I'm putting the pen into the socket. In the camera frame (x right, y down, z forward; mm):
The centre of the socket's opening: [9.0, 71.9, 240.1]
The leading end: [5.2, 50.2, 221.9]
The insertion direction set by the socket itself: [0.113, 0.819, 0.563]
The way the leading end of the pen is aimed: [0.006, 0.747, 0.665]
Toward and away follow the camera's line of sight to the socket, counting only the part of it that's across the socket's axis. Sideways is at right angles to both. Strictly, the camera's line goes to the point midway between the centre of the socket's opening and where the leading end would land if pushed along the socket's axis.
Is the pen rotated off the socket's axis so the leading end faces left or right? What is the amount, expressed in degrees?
5.5° left
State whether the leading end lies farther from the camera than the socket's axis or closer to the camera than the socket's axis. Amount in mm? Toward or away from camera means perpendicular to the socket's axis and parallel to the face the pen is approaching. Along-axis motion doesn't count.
2.6 mm closer
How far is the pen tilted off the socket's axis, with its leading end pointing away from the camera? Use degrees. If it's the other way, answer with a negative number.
+7.7
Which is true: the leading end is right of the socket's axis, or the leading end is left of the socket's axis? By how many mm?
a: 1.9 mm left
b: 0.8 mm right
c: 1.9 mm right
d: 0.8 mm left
d
